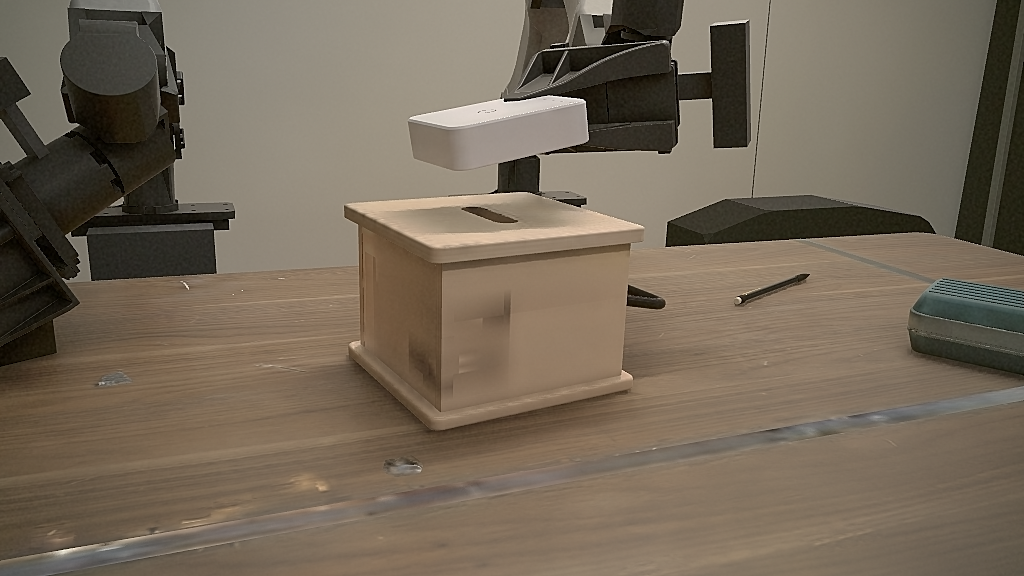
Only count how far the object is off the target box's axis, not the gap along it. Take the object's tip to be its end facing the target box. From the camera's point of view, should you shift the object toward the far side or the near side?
The near side
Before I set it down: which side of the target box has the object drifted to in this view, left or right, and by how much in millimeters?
Right, 7 millimeters
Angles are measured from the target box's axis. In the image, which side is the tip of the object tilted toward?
Right
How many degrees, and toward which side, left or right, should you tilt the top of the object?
8 degrees, right
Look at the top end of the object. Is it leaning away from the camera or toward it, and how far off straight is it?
Toward the camera, 5 degrees
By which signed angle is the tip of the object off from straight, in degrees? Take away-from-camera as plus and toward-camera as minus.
+5°
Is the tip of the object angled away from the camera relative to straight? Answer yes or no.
yes
